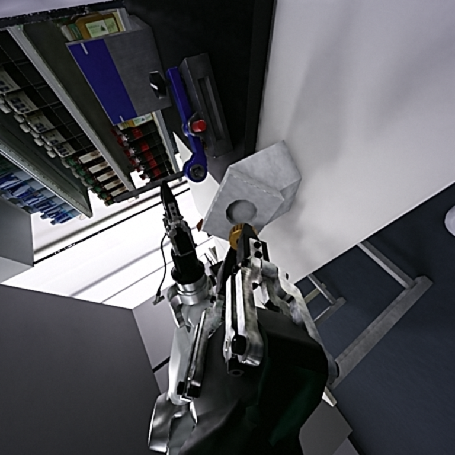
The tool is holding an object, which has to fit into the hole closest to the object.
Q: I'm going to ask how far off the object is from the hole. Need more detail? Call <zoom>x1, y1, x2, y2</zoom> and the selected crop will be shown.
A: <zoom>190, 190, 290, 290</zoom>
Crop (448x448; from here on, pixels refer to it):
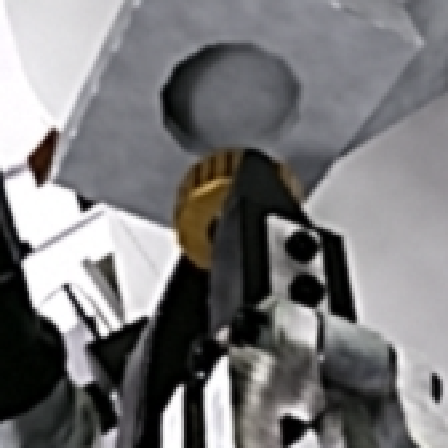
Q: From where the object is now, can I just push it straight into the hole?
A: Not yet. Swing the object's rear end 3° to the right, pivoting on its leading end. Move the object 13.9 mm nearer to the camera. Then slide it straight in.
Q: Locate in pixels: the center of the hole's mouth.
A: (230, 105)
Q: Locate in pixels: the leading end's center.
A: (239, 199)
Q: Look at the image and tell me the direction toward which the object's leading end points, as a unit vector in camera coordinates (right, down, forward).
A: [0.08, -0.58, 0.81]
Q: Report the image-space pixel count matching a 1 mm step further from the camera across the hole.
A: 3.6
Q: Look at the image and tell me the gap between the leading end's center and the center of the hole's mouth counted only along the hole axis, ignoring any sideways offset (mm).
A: 18.4 mm
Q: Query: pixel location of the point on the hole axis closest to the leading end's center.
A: (234, 149)
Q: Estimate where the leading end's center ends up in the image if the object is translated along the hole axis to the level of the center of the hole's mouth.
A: (235, 153)
